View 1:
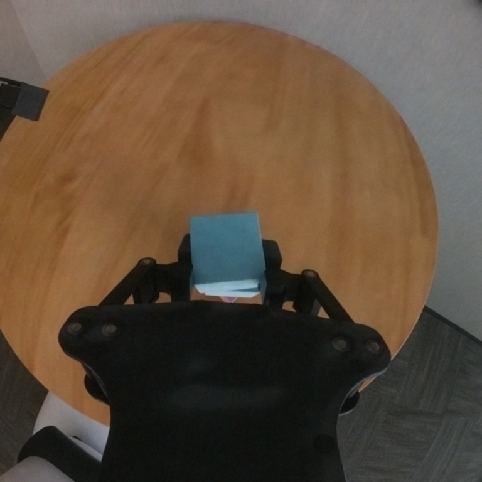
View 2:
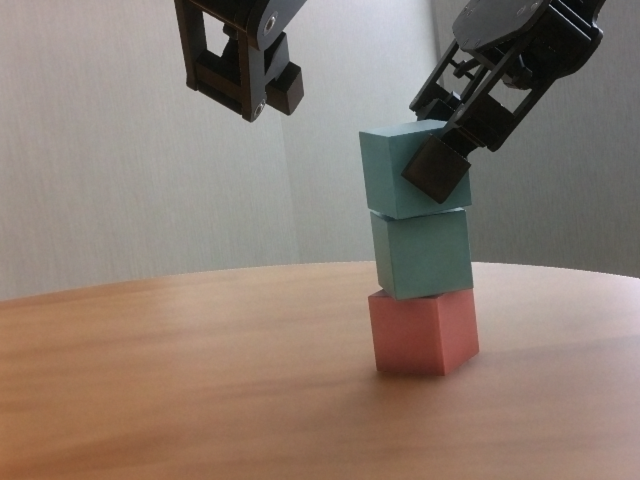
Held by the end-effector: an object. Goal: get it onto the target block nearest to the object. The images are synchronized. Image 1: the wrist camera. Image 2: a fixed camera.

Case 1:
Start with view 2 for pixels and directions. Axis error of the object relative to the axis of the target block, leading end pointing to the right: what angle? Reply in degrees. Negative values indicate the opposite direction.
0
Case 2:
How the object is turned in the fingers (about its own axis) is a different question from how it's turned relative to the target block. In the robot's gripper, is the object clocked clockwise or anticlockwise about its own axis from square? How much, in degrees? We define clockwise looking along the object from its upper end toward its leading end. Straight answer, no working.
anticlockwise, 10°
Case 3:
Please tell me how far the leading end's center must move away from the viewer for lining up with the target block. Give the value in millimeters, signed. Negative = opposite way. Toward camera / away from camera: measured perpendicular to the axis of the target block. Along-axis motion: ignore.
4
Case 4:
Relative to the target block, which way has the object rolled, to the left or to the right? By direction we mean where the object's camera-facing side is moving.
right
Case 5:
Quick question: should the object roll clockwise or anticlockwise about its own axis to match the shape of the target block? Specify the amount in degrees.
clockwise, 9°
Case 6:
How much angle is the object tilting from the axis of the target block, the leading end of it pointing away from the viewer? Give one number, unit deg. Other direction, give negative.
2
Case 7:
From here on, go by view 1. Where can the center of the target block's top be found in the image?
[233, 263]
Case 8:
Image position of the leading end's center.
[225, 262]
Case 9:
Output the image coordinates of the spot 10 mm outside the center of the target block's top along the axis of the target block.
[234, 259]
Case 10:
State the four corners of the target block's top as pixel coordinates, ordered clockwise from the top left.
[207, 235], [261, 239], [260, 293], [203, 289]
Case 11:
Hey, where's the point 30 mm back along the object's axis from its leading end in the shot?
[226, 246]
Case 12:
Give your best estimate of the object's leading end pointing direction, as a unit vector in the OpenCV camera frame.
[-0.08, 0.31, 0.95]
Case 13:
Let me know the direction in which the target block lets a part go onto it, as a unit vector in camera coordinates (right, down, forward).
[-0.11, 0.31, 0.95]
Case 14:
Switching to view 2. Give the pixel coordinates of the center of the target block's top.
[416, 210]
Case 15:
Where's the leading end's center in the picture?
[418, 207]
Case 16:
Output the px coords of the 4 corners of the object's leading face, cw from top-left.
[367, 208], [438, 195], [473, 205], [397, 220]
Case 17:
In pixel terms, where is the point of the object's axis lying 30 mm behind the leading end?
[410, 127]
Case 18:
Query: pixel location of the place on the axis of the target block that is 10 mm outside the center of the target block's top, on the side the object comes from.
[413, 184]
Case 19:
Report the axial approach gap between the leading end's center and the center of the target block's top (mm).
2 mm
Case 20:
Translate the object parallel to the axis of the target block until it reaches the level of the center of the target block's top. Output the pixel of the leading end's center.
[419, 211]
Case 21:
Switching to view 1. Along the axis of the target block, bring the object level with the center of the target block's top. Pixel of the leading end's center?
[225, 263]
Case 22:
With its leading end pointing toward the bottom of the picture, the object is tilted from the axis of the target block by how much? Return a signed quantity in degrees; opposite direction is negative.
0
